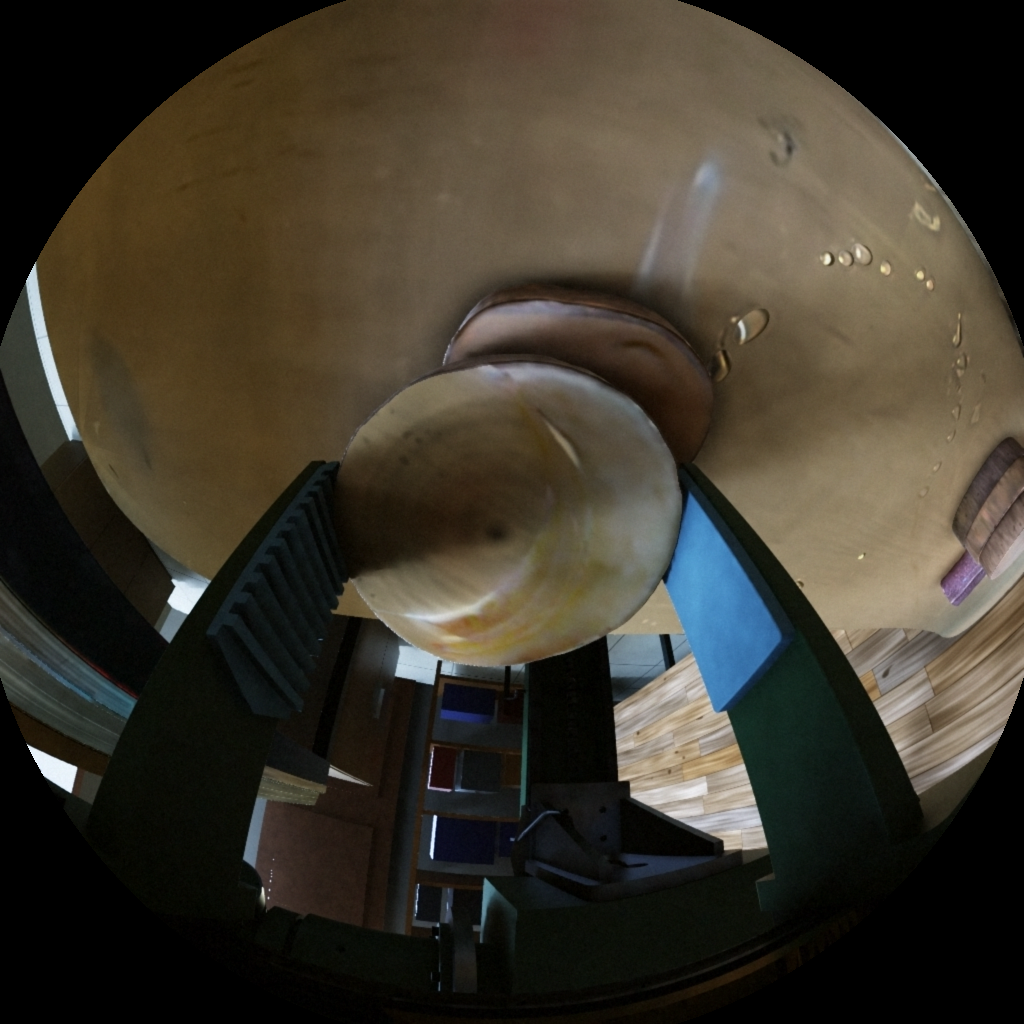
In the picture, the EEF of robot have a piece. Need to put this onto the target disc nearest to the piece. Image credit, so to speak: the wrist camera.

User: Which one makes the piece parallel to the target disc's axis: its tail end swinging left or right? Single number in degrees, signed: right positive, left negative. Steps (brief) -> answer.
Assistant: Leading end at [507, 505]
10 mm back along its center line: [506, 524]
If it were straight, that would be at [505, 536]
The difference has a component of 1.8 px right
At about 4.57 px/mm, that's 1.8 / 4.57 = 0.4 mm
Its tail end leans asin(0.4 / 10) = 2° that way, so its leading end points left
Answer: -2
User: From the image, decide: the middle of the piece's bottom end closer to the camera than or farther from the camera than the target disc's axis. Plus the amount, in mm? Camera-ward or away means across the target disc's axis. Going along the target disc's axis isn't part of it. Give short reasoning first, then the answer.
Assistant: Leading end at [507, 505], target disc at [583, 414]
Gap along the axis ≈ 14.7 mm
Pushed straight on, it lands at [510, 469]
Its miss has a component of 51.1 px farther from the camera
Scale that way ≈ 3.29 px/mm
Offset = 51.1 / 3.29 = 15.5 mm
Answer: farther, 15.5 mm
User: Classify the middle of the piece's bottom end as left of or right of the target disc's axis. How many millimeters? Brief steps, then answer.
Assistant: Leading end at [507, 505], target disc at [583, 414]
Gap along the axis ≈ 14.7 mm
Pushed straight on, it lands at [510, 469]
Its miss has a component of 75.8 px left
Scale that way ≈ 3.92 px/mm
Offset = 75.8 / 3.92 = 19.3 mm
Answer: left, 19.3 mm
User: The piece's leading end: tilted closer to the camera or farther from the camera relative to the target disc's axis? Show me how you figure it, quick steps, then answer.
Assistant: Leading end at [507, 505]
10 mm back along its center line: [506, 524]
If it were straight, that would be at [505, 536]
The difference has a component of 10.0 px closer to the camera
At about 3.24 px/mm, that's 10.0 / 3.24 = 3.1 mm
Its tail end leans asin(3.1 / 10) = 18° that way, so its leading end points farther from the camera
Answer: farther
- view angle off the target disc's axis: 29°
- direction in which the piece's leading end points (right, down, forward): [0.03, -0.42, 0.91]
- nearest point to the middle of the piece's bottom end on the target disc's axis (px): [591, 447]
